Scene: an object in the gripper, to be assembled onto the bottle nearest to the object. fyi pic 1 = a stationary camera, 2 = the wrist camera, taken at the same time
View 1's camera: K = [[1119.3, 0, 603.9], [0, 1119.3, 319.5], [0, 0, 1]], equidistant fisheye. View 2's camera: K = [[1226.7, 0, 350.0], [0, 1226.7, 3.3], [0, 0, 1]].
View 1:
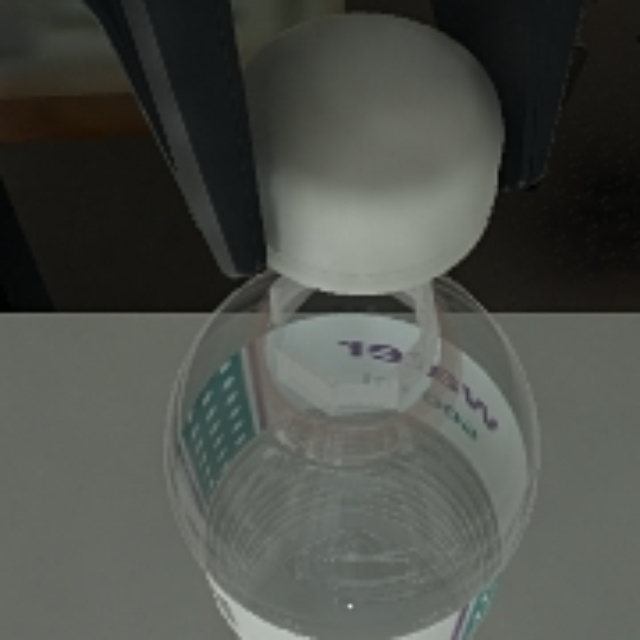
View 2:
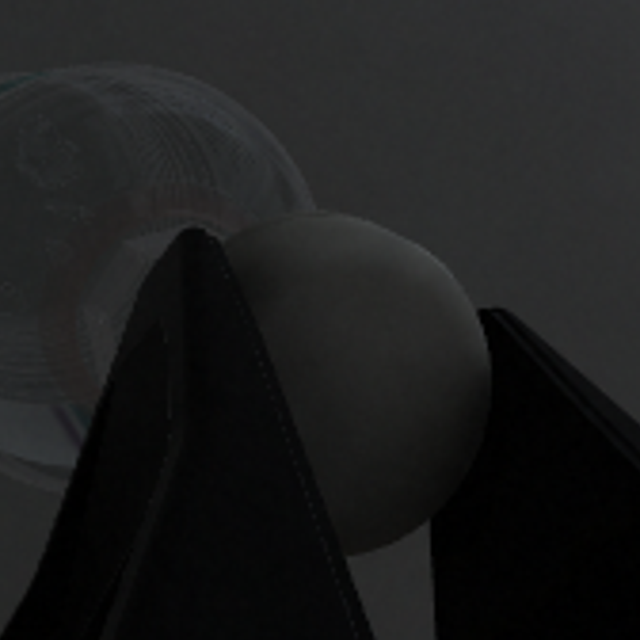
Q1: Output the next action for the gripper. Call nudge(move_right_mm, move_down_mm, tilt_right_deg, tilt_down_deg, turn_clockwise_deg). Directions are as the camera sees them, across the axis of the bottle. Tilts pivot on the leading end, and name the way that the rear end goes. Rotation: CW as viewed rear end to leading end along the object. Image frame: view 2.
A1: nudge(-1.9, 2.8, 2, -1, 0)
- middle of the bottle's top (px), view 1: (352, 308)
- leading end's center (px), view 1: (360, 180)
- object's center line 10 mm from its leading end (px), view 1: (364, 118)
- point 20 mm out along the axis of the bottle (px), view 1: (354, 223)
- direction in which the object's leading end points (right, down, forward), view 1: [-0.22, 0.51, 0.83]
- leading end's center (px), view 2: (306, 364)
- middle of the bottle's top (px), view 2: (196, 331)
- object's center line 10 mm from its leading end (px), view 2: (343, 390)
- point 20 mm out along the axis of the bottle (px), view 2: (246, 367)
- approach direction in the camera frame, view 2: [-0.37, 0.06, 0.93]
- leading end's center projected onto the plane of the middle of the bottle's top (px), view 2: (211, 305)
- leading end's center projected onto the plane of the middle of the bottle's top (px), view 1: (355, 331)
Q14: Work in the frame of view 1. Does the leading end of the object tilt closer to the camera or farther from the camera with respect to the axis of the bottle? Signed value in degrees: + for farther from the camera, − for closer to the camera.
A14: -1.5
